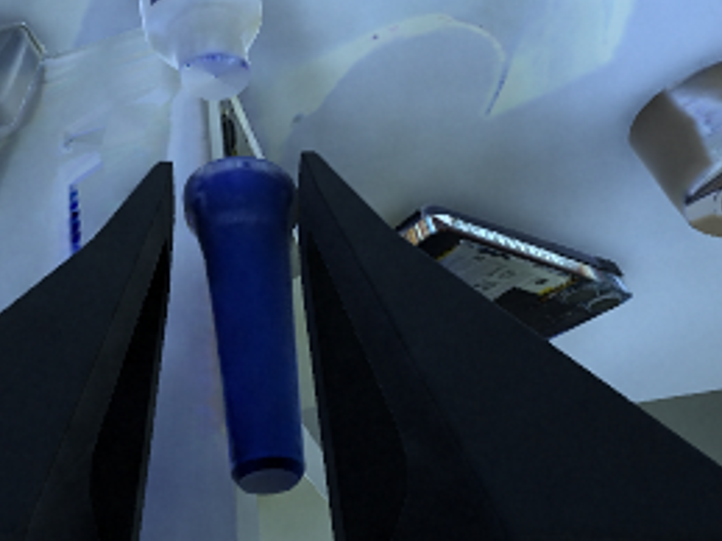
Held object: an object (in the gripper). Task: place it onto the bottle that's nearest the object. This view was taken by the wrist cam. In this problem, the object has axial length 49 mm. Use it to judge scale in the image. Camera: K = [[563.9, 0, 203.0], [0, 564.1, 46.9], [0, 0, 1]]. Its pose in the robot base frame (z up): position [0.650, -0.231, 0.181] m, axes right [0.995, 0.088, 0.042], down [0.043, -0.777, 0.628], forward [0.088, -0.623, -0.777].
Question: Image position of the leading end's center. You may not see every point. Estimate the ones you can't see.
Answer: (239, 193)
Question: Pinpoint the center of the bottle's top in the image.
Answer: (215, 76)
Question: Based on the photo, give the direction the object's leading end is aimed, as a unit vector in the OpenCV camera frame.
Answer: [-0.03, -0.55, 0.84]
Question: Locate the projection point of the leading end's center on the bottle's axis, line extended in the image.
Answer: (226, 197)
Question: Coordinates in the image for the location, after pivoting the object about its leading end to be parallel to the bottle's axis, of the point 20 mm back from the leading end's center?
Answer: (249, 289)
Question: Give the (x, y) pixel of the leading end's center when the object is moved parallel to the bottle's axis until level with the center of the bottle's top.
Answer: (226, 72)
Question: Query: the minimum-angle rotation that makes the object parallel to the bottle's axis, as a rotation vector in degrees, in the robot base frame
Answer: [6, 1, 0]
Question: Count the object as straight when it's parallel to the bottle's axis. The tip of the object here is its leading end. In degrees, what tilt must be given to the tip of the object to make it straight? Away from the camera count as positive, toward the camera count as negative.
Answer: -6°
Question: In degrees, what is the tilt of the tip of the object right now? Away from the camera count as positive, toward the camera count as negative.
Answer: +6°
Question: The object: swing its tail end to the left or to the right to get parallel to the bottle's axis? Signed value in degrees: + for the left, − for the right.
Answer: 0
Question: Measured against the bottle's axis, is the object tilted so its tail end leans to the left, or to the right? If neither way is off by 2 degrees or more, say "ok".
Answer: ok
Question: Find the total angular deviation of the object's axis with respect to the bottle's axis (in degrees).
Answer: 6 degrees
